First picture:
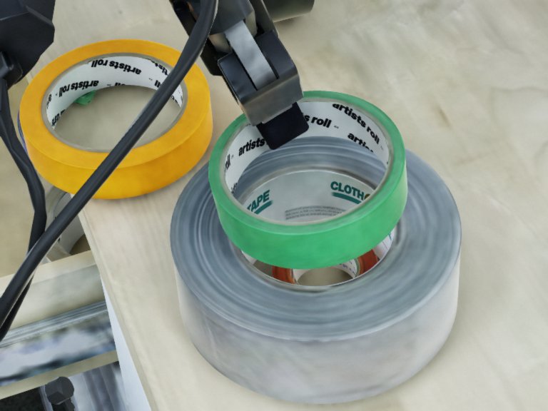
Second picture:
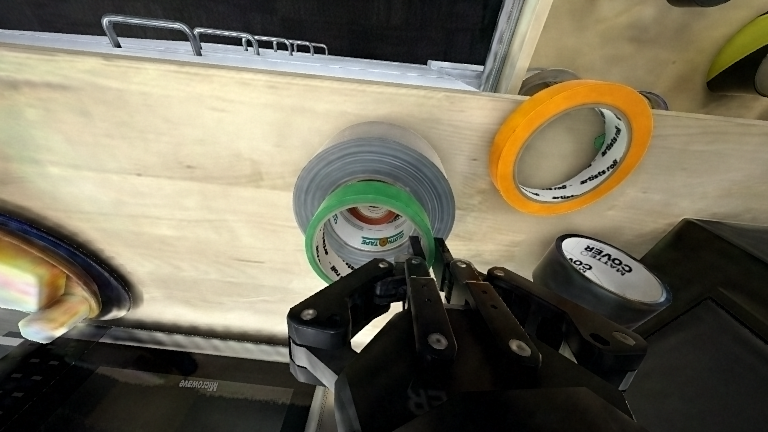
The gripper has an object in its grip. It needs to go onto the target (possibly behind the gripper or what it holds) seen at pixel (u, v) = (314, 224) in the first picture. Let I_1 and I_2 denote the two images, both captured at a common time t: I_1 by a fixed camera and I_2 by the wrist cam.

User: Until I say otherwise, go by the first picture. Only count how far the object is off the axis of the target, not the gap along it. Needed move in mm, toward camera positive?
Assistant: 2 mm

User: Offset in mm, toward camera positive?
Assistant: -2 mm

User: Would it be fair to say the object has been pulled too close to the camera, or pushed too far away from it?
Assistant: pushed

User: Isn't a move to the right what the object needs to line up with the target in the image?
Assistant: Yes

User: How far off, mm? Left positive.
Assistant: 1 mm

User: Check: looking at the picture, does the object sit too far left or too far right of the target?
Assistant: Too far left

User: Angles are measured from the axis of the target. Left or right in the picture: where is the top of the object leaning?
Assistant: Left

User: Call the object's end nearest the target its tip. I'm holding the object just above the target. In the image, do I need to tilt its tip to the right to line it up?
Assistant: No
